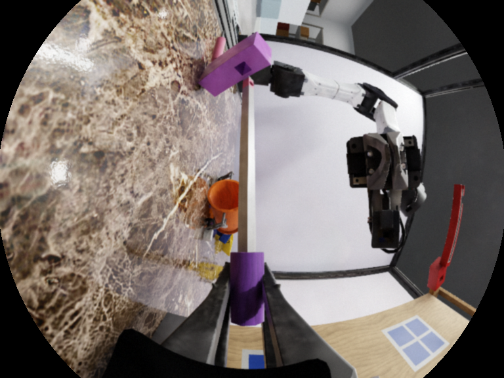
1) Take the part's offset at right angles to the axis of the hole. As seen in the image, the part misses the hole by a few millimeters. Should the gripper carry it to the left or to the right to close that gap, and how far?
To the left, 6.6 mm
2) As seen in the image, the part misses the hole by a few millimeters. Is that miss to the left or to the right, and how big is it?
To the right, 6.6 mm
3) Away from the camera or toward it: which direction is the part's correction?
Toward the camera.
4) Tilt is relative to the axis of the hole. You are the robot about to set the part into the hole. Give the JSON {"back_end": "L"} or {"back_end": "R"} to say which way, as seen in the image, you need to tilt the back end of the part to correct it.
{"back_end": "L"}
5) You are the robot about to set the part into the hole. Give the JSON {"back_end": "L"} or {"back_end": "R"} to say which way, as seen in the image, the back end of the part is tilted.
{"back_end": "R"}
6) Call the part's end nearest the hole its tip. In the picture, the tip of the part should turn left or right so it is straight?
right
